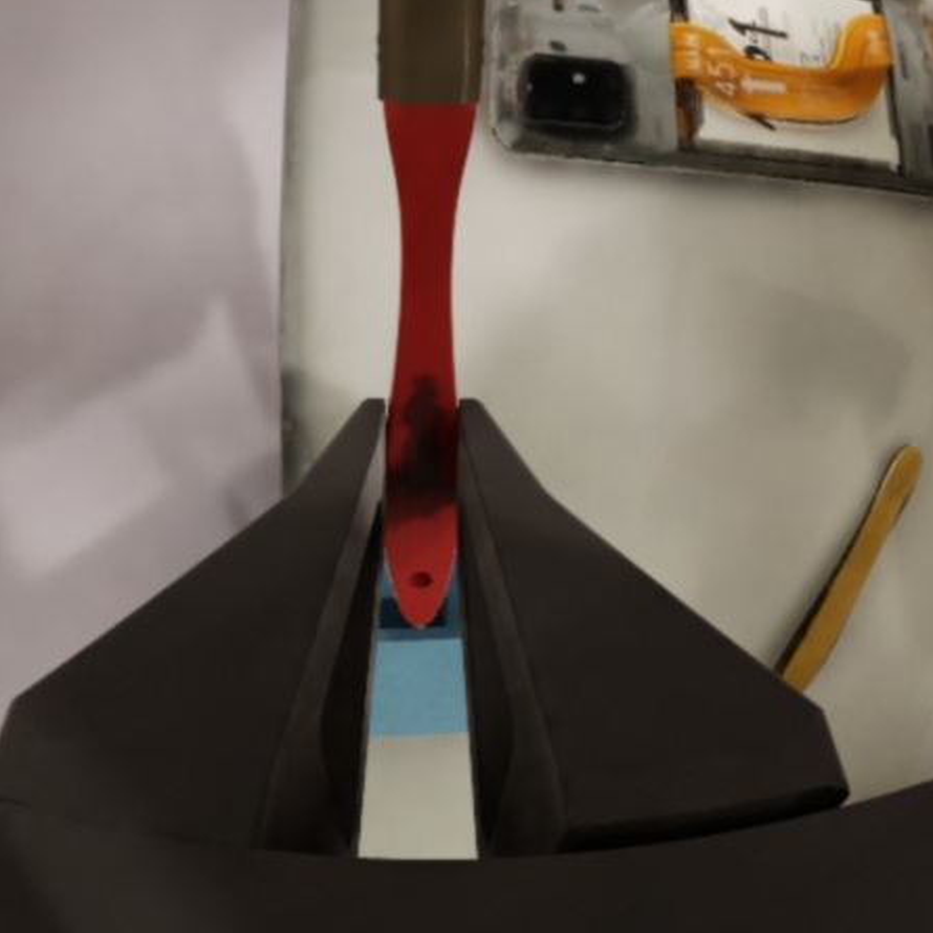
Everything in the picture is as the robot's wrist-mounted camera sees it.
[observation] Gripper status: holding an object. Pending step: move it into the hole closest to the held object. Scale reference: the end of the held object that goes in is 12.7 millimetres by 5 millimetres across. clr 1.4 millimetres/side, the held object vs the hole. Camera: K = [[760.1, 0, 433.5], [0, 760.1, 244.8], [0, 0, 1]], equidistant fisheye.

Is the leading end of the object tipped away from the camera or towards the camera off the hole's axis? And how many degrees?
1.3° away
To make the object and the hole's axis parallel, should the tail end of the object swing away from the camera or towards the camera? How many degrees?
1.3° away
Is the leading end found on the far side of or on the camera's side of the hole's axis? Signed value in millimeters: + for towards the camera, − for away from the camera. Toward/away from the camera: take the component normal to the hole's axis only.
3
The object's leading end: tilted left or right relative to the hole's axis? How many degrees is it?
1.4° right
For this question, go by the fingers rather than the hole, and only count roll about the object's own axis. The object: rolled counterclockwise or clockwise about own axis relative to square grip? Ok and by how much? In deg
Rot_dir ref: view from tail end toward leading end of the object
3.4° counterclockwise
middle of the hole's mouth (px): (409, 612)
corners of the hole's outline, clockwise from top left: (368, 598), (447, 595), (452, 626), (369, 629)
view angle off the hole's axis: 38.3°
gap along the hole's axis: 2 mm
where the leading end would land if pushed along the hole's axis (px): (418, 625)
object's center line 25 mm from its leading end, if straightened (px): (424, 526)
